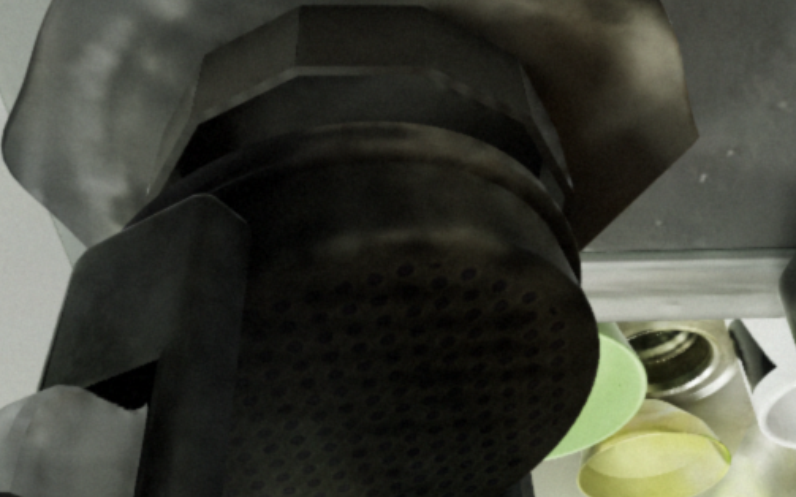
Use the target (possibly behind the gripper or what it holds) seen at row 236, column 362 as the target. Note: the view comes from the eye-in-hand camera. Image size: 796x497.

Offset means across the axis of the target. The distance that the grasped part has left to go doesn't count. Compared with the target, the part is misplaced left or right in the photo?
Left

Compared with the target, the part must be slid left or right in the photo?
Right

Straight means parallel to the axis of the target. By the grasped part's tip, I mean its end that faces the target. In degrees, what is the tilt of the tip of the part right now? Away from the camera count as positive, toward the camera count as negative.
+5°

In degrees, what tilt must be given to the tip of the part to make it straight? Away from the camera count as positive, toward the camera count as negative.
-5°

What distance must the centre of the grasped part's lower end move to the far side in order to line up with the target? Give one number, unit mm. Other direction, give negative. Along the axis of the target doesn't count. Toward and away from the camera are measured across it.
-10.2

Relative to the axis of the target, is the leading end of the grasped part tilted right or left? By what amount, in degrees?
Left, 13 degrees

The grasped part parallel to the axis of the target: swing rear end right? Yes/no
No
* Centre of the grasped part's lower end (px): (337, 327)
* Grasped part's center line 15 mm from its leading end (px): (359, 408)
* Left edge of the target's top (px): (147, 235)
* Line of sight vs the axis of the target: 46 degrees
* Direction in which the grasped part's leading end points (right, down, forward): [-0.25, -0.60, 0.76]
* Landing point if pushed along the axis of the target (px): (338, 280)
